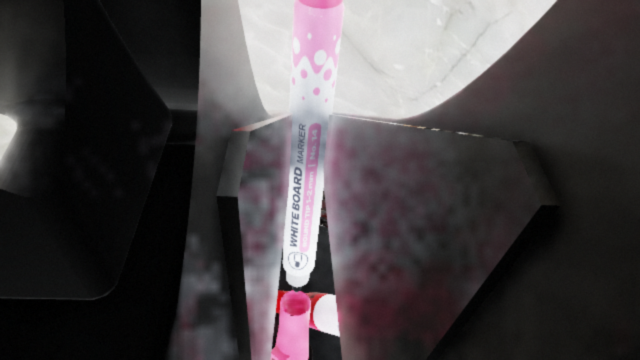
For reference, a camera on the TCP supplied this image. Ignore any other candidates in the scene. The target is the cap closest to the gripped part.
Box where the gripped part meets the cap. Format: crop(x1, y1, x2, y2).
crop(240, 220, 350, 330)
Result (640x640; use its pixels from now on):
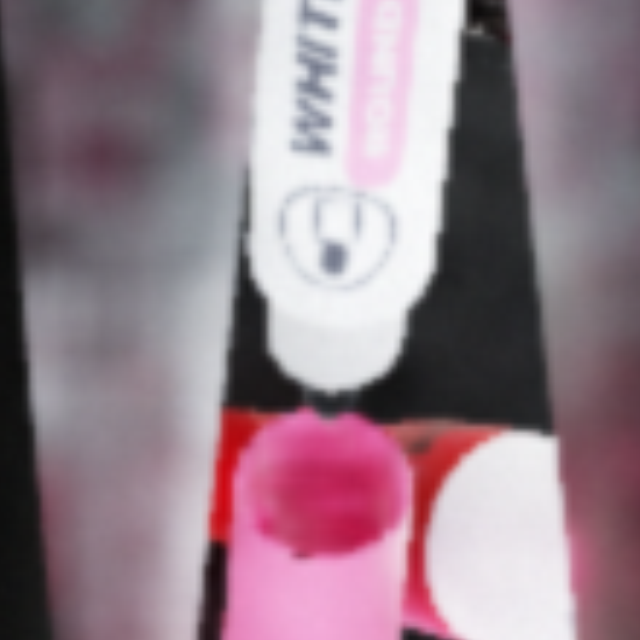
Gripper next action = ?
It's lined up and straight, so slide it straight in.
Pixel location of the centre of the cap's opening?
(324, 482)
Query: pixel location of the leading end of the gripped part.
(328, 415)
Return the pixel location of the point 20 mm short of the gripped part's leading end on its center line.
(345, 196)
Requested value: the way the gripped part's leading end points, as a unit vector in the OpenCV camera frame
[-0.08, 0.73, 0.68]
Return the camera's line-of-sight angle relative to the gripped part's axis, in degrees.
34°
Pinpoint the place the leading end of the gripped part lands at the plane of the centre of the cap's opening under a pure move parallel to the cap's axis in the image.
(323, 481)
